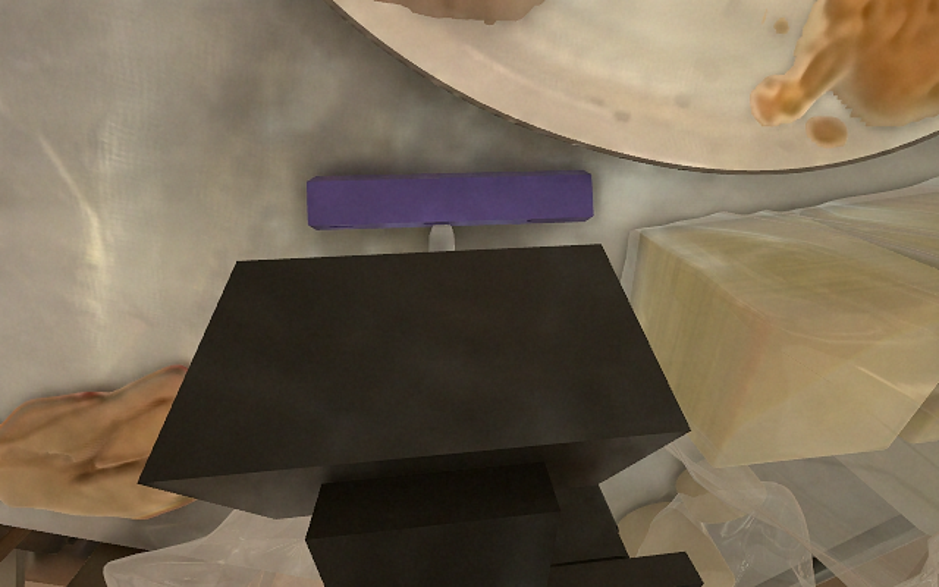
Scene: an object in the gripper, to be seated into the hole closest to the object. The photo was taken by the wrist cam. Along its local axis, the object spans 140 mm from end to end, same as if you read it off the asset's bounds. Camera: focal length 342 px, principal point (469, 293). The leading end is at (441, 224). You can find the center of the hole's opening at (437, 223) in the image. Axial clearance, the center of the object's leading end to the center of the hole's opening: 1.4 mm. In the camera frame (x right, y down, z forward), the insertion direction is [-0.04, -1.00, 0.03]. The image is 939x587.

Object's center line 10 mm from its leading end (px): (442, 247)
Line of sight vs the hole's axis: 77°
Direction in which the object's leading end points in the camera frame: [-0.01, -0.97, -0.22]
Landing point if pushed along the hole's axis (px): (441, 221)
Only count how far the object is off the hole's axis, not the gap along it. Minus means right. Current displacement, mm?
-2.0 mm
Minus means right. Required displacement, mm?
2.0 mm
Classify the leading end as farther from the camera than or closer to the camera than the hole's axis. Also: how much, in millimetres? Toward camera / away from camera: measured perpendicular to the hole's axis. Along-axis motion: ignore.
Unclear from this view: probably between 12.0 mm closer and 1.0 mm farther. I'd look again from closer, or from another side.
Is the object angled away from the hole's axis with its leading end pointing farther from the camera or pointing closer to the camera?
Closer
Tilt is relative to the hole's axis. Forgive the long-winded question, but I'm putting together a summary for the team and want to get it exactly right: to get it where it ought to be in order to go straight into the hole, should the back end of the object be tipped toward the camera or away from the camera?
Toward
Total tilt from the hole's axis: 15°
